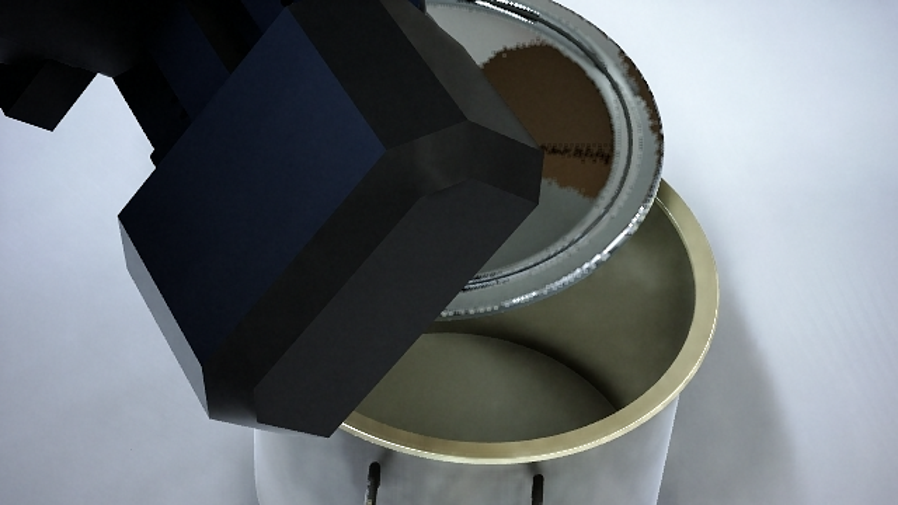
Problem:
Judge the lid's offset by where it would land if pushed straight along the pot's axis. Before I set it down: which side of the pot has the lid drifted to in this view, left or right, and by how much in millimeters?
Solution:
Left, 12.7 millimeters
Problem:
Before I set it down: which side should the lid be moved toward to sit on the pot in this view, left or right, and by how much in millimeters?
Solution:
Right, 12.7 millimeters
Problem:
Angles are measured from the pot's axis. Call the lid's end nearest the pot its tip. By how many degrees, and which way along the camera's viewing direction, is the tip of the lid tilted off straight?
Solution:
3° away from the camera
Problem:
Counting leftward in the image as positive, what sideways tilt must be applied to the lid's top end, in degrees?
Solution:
-2°
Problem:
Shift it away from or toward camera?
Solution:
Toward
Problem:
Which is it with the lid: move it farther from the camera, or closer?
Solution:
Move it closer to the camera, 31.5 mm.
